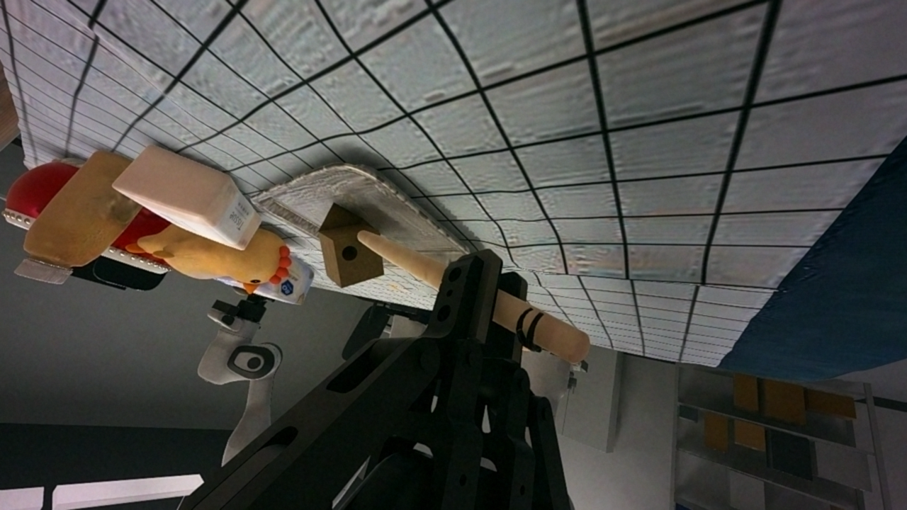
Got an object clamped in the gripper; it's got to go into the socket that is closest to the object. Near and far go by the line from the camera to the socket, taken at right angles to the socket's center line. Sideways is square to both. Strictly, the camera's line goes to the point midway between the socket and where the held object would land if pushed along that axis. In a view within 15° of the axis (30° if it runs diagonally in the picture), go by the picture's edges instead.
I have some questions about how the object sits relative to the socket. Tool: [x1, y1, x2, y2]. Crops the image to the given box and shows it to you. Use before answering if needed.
[310, 200, 410, 300]
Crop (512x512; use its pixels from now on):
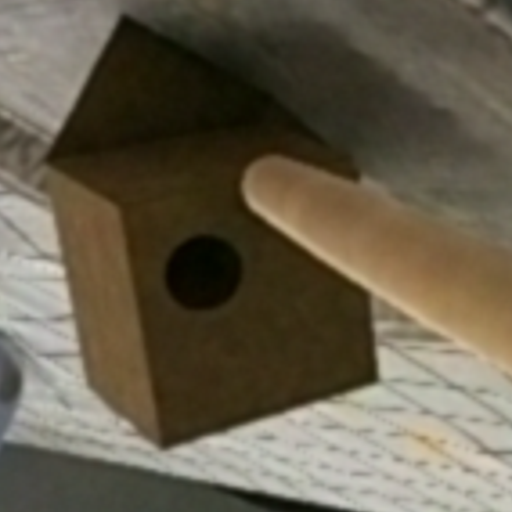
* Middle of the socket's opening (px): (204, 272)
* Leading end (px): (272, 184)
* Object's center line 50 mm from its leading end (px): (356, 227)
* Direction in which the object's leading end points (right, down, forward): [-0.52, -0.19, 0.83]
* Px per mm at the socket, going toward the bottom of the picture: 5.3
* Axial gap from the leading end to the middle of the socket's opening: 9.3 mm
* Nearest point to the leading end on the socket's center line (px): (223, 284)
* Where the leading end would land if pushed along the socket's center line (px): (252, 175)
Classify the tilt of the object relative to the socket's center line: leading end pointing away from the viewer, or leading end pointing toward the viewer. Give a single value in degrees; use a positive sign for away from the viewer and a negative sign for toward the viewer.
9.4
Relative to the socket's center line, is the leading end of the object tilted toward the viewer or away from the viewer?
Away
